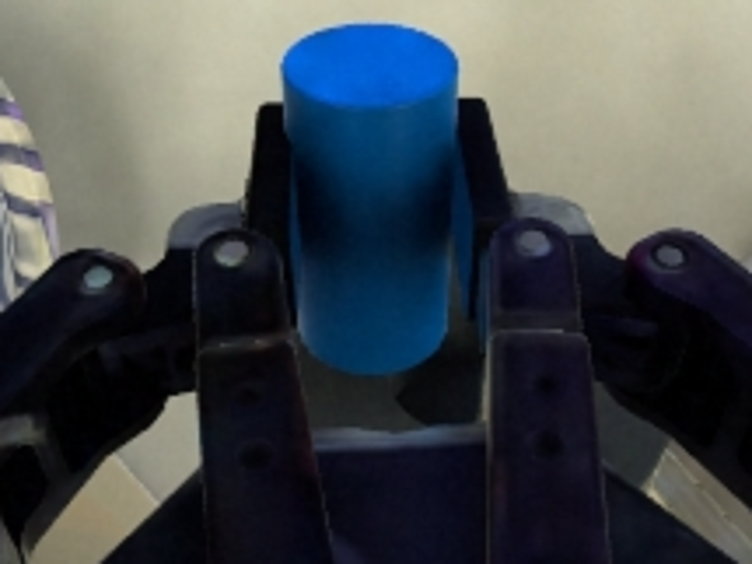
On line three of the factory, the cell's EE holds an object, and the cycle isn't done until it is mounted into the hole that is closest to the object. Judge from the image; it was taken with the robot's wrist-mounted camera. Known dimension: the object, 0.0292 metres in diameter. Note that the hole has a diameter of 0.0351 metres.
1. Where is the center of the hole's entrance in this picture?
[469, 368]
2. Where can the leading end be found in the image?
[372, 323]
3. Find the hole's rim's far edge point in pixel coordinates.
[468, 307]
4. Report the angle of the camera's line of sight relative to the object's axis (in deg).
45°
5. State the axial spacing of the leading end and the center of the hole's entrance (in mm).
16 mm
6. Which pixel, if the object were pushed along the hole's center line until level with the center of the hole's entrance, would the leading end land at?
[374, 371]
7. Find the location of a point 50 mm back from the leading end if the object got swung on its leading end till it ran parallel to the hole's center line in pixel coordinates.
[367, 128]
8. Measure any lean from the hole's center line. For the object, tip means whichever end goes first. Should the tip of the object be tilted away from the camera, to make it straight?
Yes
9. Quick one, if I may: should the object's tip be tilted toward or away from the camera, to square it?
Away
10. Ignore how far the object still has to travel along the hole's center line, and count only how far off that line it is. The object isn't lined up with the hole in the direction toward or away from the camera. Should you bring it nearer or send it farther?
Farther
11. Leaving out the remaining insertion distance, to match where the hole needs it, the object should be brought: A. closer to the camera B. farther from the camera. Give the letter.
B
